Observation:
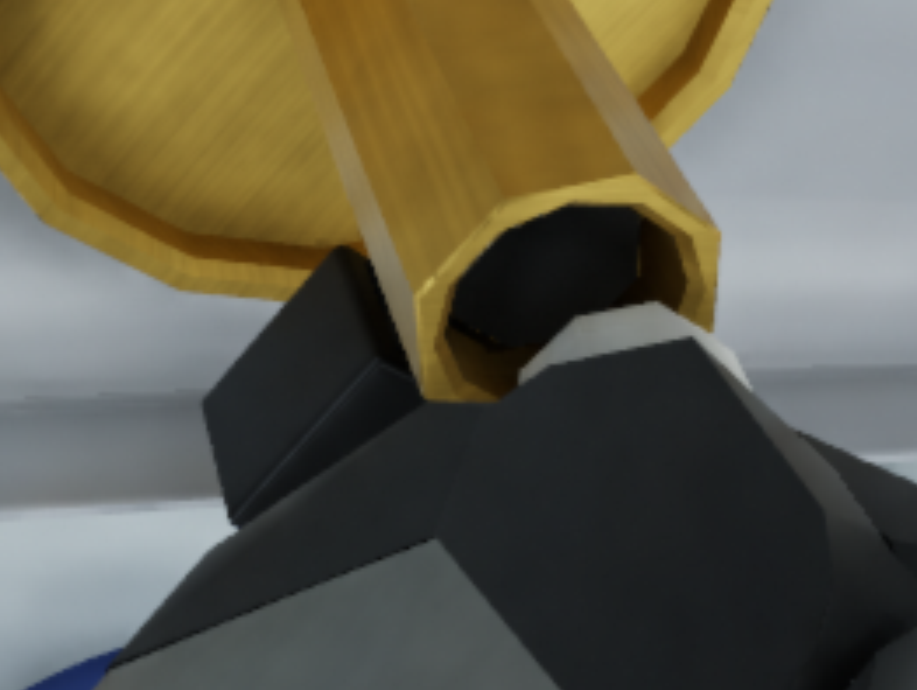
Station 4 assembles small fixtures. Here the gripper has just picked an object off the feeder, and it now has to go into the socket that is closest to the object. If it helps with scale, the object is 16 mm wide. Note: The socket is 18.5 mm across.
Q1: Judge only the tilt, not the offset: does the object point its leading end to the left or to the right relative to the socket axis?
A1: Right

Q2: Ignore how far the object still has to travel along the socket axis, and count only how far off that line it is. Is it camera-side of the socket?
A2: No.

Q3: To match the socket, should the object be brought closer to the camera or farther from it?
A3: Closer
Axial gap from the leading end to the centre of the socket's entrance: 3 mm

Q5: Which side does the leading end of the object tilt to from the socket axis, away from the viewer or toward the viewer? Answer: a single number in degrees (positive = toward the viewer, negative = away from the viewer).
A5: 1.5
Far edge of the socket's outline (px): (614, 397)
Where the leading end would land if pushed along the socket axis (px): (599, 350)
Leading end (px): (613, 377)
